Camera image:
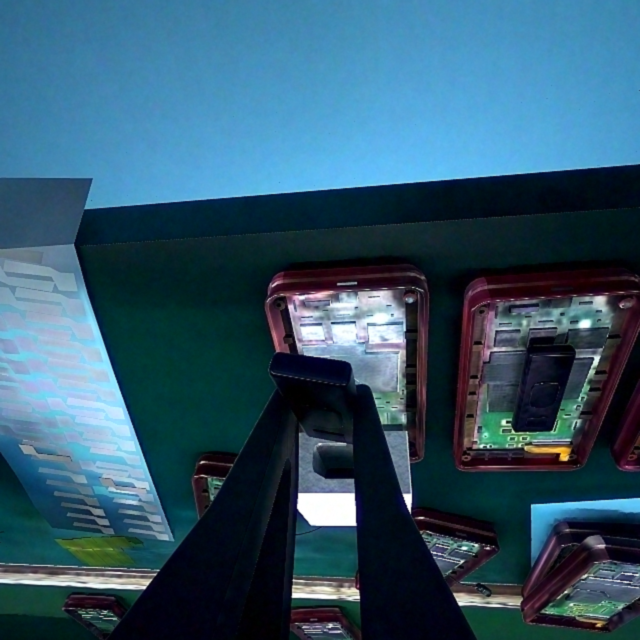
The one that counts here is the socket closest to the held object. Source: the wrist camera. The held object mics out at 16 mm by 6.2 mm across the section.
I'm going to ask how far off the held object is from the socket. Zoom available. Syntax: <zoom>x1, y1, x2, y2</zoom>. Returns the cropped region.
<zoom>230, 280, 460, 510</zoom>
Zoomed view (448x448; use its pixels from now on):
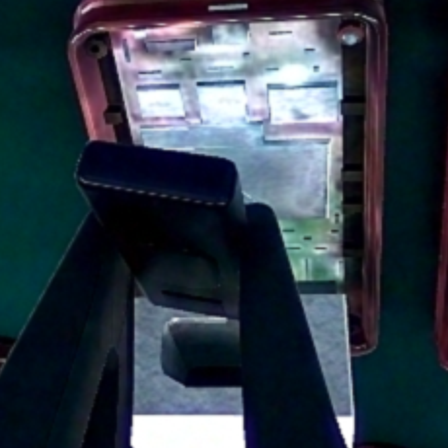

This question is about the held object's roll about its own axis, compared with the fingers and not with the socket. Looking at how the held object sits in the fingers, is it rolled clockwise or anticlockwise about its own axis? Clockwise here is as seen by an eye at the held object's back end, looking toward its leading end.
Clockwise

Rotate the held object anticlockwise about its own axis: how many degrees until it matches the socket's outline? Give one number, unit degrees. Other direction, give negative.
11

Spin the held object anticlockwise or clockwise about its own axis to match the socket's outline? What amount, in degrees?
11° anticlockwise

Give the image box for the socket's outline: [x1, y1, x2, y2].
[160, 316, 290, 387]

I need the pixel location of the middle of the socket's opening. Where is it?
(225, 351)

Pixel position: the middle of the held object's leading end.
(204, 297)

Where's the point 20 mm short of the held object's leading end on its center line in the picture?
(187, 252)

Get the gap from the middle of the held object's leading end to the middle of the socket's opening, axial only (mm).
24

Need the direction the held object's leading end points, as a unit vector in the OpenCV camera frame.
[0.14, 0.48, 0.86]

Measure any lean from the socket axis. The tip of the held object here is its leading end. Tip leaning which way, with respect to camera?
Away from the camera.

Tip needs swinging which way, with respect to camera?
Toward the camera.

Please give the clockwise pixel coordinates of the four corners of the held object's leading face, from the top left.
(154, 269), (264, 287), (257, 326), (146, 306)

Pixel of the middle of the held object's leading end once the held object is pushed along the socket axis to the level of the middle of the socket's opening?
(222, 349)

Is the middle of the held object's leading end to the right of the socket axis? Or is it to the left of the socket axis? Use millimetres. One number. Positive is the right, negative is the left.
0

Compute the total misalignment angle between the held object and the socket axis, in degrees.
6
